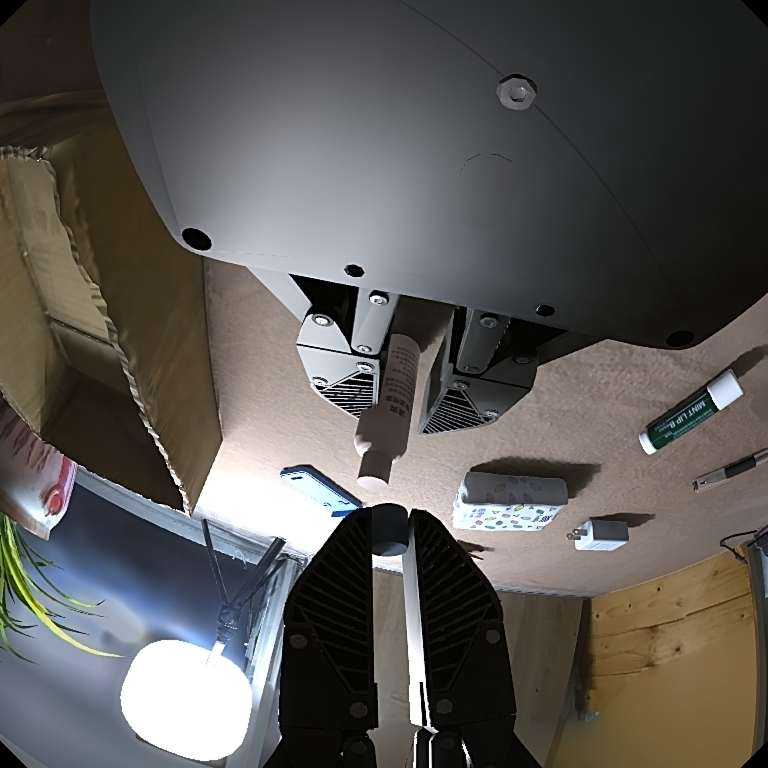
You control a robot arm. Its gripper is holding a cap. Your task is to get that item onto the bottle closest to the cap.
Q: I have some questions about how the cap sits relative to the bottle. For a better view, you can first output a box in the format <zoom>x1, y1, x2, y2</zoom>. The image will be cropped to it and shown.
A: <zoom>330, 440, 460, 570</zoom>
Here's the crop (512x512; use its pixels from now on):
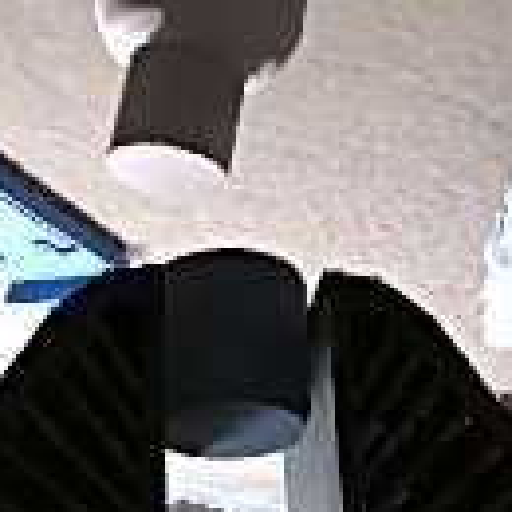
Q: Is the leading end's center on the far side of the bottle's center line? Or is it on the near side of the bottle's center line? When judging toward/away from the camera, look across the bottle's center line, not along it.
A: Far side
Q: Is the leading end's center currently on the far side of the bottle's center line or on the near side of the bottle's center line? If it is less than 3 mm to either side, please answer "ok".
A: Far side
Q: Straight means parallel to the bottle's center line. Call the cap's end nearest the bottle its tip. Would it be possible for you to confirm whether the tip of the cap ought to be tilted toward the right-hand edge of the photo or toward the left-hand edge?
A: It ought to be tilted toward the right-hand edge.
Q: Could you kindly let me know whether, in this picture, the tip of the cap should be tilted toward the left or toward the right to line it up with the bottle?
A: The tip should be tilted toward the right.
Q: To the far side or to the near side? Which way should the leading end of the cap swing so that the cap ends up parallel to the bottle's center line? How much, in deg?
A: Near side, 9°
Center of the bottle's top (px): [166, 173]
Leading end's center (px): [224, 285]
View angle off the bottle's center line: 65°
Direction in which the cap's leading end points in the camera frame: [-0.03, -0.65, 0.76]
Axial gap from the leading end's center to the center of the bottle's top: 8.1 mm
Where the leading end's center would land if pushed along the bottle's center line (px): [238, 207]
